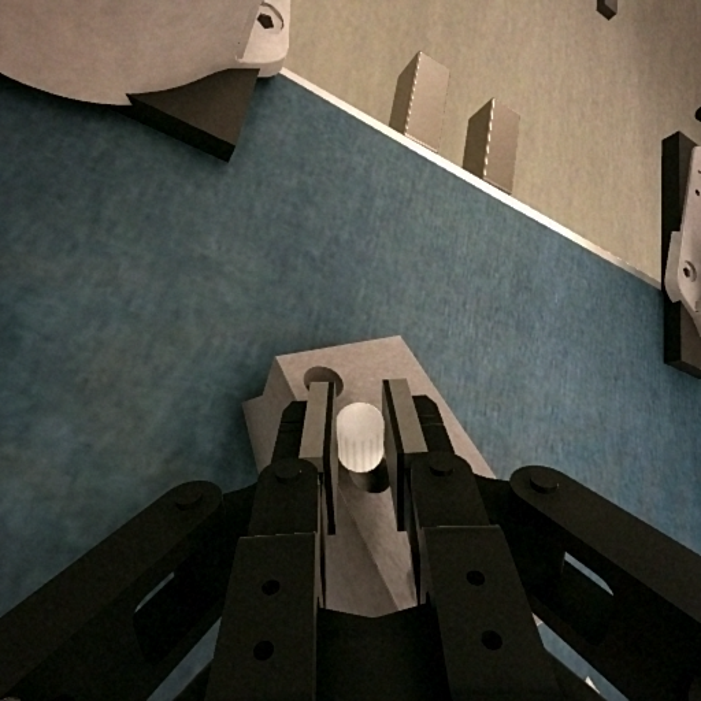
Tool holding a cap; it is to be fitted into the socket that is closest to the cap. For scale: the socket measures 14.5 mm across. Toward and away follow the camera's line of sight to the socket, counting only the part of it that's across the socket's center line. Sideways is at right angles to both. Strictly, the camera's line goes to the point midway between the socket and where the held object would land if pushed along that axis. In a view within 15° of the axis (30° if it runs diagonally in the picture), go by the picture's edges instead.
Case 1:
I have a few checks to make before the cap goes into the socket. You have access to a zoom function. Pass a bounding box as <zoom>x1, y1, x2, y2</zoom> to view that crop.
<zoom>290, 380, 430, 520</zoom>
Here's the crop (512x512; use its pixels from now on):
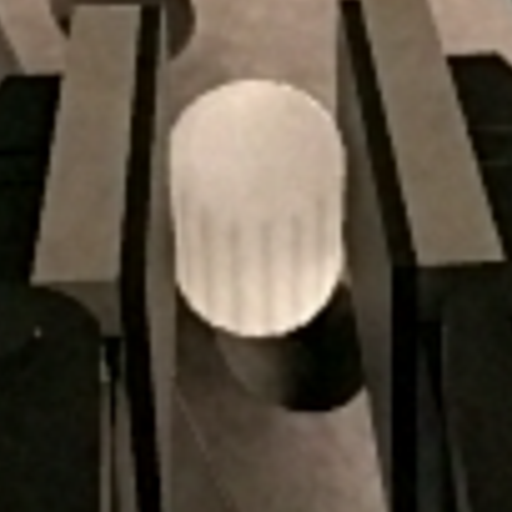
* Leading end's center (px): x=257, y=269
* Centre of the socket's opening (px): x=296, y=332
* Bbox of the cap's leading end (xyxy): [175, 199, 339, 343]
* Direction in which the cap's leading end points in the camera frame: [0.03, 0.67, 0.74]
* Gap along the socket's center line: 4 mm
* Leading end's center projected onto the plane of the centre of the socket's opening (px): x=241, y=294
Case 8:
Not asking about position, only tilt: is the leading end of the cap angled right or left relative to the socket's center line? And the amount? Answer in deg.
16.2° right
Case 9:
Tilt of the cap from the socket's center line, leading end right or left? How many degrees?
16.2° right
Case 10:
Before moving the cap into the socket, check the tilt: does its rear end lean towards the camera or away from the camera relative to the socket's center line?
Towards
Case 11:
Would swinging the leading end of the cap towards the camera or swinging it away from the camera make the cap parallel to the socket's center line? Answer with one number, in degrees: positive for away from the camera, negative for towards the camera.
-10.8
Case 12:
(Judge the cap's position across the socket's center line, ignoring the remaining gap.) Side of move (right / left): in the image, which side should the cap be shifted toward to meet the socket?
Right
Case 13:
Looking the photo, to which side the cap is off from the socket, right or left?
Left
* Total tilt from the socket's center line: 19.4°
